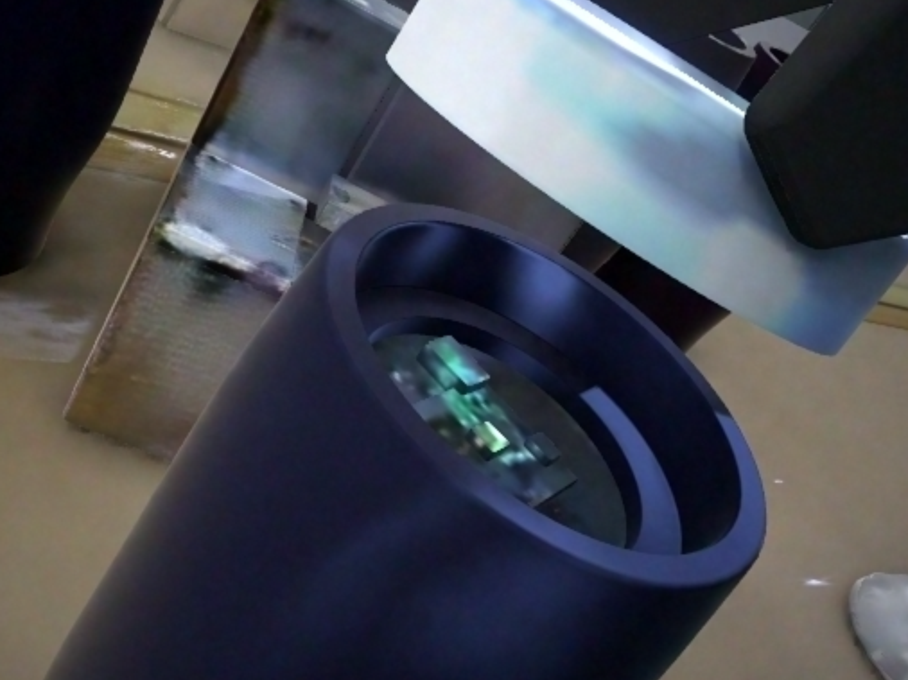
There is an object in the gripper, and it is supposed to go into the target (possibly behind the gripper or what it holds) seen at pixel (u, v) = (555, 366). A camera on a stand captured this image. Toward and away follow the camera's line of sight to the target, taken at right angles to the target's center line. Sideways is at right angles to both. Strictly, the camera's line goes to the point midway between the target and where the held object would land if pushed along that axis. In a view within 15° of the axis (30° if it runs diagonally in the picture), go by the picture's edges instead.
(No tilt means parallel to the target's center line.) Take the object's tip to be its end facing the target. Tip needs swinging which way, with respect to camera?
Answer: Away from the camera.
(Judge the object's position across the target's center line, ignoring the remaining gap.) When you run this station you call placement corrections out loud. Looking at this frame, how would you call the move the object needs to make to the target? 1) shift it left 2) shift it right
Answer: 2
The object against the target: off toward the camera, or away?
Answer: toward the camera
